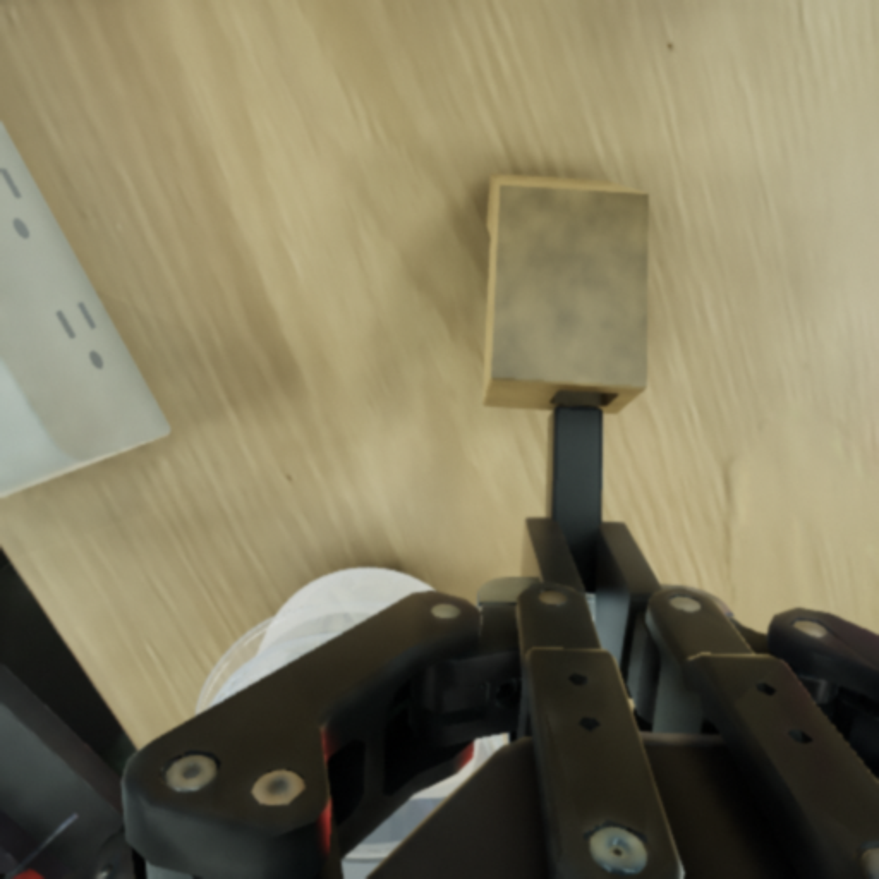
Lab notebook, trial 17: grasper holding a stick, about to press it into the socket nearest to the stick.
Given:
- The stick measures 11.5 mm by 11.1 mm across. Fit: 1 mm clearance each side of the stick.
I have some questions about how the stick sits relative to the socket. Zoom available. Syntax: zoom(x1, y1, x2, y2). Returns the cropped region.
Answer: zoom(450, 320, 720, 590)
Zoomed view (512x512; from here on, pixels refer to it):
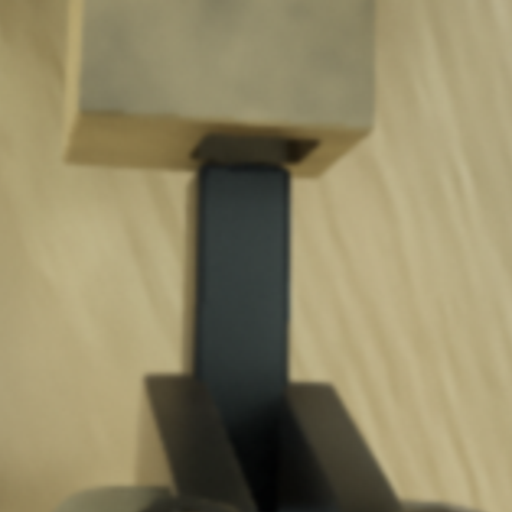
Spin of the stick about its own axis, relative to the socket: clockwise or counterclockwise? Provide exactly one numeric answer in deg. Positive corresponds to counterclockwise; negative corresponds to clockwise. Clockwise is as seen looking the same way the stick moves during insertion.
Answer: +1
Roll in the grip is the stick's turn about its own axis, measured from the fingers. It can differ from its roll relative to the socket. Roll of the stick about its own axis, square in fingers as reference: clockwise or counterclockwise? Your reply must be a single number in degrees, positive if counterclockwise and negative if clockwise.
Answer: +1
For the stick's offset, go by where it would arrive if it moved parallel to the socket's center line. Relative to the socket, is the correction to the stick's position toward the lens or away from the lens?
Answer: Toward the lens
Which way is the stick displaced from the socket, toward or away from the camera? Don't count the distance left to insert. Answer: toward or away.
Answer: away
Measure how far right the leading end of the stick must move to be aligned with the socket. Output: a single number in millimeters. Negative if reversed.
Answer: +1.7
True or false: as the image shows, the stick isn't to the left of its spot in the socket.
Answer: False
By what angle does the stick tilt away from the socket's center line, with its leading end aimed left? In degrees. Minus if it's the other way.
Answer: 0
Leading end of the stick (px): [238, 172]
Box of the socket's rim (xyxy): [187, 132, 324, 165]
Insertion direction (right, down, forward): [0.06, -0.98, 0.18]
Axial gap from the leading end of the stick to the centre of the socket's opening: 1.1 mm
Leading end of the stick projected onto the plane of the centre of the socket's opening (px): [238, 163]
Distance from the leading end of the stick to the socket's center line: 7.7 mm
